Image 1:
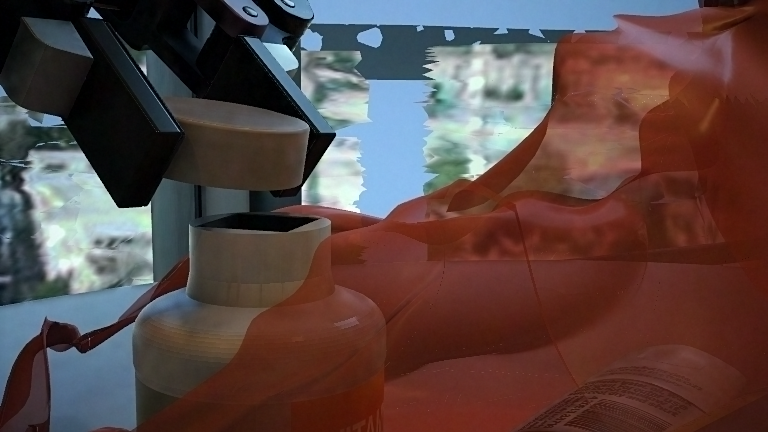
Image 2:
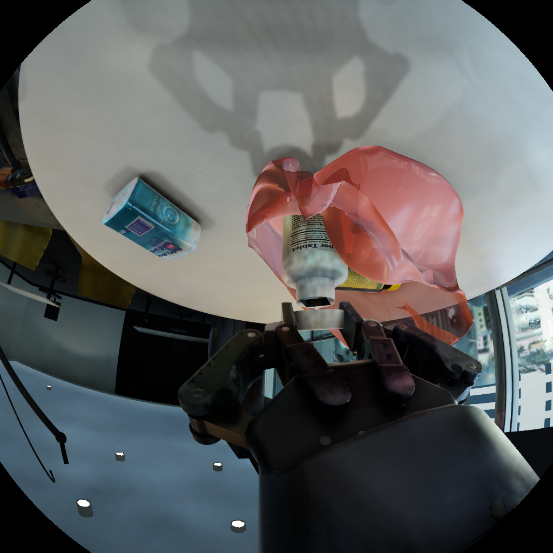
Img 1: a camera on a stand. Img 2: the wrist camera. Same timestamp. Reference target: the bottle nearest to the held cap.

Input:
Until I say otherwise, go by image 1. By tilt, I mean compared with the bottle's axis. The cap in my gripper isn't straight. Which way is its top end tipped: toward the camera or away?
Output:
Toward the camera.
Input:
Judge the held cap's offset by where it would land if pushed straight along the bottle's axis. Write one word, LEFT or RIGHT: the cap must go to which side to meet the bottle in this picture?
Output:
RIGHT
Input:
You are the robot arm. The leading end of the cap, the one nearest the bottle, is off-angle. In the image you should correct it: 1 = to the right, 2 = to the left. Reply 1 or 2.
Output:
1
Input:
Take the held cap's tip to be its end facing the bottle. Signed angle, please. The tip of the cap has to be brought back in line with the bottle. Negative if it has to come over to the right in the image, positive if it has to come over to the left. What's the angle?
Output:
-8°
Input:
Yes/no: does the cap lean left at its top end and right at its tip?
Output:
no
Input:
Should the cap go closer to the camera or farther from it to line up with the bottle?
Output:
Closer
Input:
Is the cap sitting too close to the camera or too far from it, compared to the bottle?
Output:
Too far
